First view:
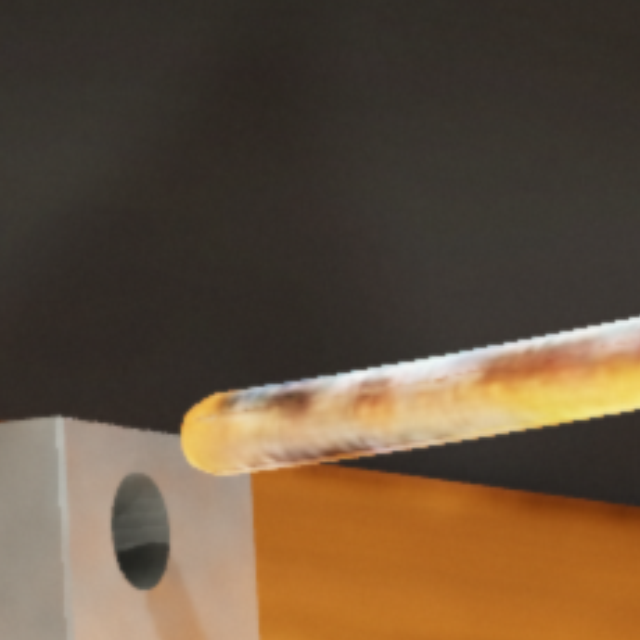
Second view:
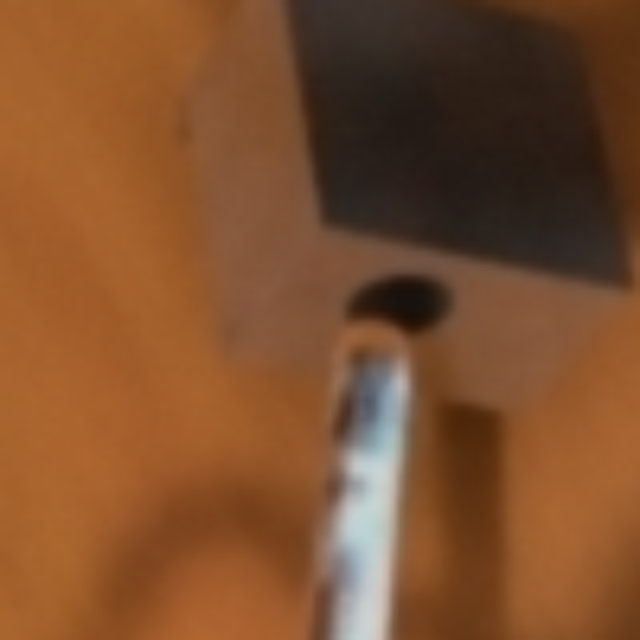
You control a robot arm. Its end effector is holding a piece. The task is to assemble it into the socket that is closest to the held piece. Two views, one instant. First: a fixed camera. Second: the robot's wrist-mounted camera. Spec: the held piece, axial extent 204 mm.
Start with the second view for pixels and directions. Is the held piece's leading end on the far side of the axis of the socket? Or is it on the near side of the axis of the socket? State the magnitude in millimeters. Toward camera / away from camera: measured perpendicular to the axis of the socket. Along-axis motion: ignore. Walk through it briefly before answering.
The second view: leading end at (373, 337), socket at (399, 306)
The first view: leading end at (199, 438), socket at (141, 531)
Let g be the gap along the axis, d the offset away from the second view's camera, and s the offset to the right in the second view
s ≈ -2.9 mm
In the second view it looks 2.3 mm out along the axis: 0.81 g + 0.58 d = 2.3
In the first view it looks -7.0 mm across the axis (down is positive): 0.88 d - 0.47 s = -7.0
Solving: g = 9.6 mm, d = -9.5 mm
Answer: Near side, 9.5 mm
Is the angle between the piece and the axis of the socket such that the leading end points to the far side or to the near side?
Far side
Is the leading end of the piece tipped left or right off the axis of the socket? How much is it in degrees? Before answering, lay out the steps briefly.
Leading end at (373, 337)
20 mm back along its center line: (367, 514)
If it were straight, that would be at (405, 523)
The difference has a component of 35.8 px left
At about 11.5 px/mm, that's 35.8 / 11.5 = 3.1 mm
Its rear end leans asin(3.1 / 20) = 9° that way, so its leading end points right
Answer: Right, 9°
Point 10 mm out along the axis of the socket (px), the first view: (248, 521)
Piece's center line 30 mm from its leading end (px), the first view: (514, 396)
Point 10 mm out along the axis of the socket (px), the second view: (415, 392)
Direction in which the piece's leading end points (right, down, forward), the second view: [0.01, -0.82, 0.57]
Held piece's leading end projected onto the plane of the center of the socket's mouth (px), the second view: (358, 252)
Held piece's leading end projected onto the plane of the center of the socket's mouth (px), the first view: (93, 449)
